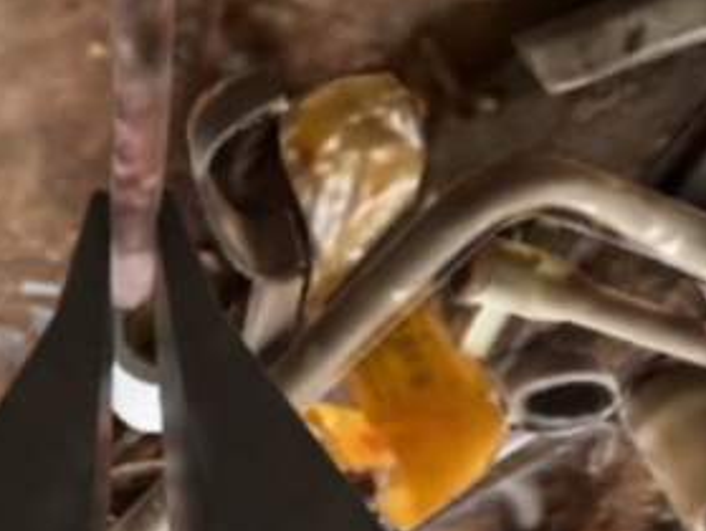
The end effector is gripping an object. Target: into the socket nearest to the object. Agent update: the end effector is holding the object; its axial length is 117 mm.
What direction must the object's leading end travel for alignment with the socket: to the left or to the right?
right

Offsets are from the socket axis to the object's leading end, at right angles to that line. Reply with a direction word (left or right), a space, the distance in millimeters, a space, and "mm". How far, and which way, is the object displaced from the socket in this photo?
left 6.9 mm

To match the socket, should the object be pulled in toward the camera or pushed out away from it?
Pulled in

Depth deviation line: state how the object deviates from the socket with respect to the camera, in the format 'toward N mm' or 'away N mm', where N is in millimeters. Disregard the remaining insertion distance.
away 4.5 mm

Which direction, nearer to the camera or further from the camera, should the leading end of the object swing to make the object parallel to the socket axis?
further
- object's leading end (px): (130, 294)
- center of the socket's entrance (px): (163, 328)
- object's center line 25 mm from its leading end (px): (132, 234)
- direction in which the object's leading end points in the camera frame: [0.01, 0.42, 0.91]
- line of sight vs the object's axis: 23°
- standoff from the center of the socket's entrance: 4.8 mm
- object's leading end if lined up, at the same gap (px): (165, 320)
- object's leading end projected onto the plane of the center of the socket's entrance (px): (130, 302)
